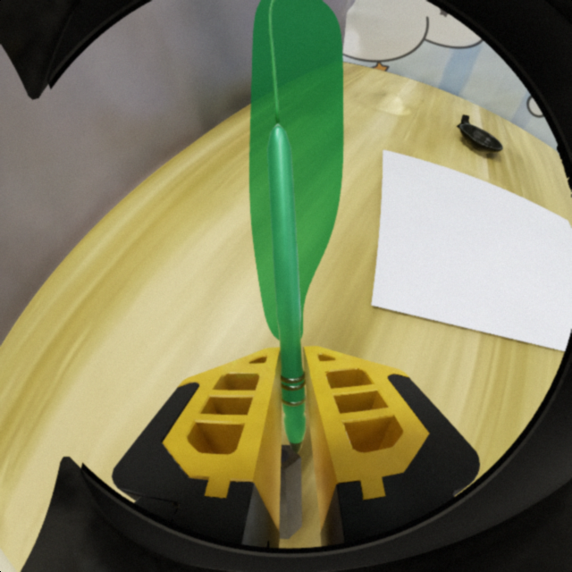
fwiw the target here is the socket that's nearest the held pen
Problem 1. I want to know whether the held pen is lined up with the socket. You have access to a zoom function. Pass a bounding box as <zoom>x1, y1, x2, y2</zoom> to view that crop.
<zoom>240, 360, 380, 500</zoom>
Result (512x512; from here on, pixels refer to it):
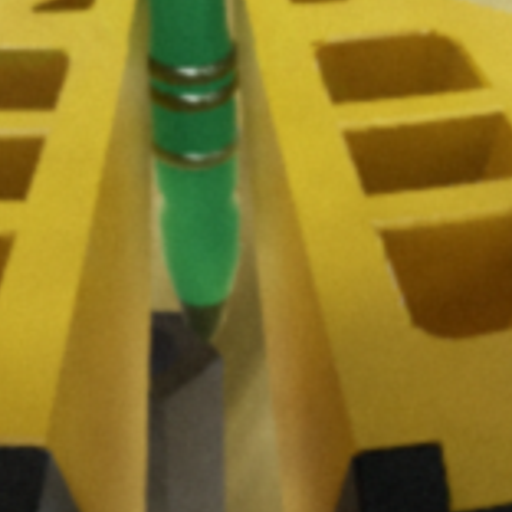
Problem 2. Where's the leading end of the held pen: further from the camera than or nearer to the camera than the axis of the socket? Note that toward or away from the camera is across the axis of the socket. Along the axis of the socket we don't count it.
Nearer
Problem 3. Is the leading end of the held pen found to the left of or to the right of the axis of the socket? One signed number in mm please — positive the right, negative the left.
9.2
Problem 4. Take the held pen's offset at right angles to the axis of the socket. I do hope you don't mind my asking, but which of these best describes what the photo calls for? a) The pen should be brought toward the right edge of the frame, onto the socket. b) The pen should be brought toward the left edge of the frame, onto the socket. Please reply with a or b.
b
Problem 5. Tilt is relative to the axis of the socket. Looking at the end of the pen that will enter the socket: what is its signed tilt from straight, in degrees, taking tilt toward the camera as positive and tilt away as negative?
-11°
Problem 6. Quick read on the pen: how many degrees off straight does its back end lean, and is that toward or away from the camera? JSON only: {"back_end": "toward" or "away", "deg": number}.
{"back_end": "toward", "deg": 11}
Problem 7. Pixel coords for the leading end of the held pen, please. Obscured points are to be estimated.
(206, 339)
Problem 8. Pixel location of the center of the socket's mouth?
(128, 351)
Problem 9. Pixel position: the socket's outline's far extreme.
(128, 323)
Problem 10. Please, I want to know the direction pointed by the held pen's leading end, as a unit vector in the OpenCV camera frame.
[0.06, 0.98, 0.21]
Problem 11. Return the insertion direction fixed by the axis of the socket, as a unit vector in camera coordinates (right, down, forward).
[0.03, 1.00, 0.01]
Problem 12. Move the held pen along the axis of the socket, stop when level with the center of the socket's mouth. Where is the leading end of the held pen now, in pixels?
(206, 360)
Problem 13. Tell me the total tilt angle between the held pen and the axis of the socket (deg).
12
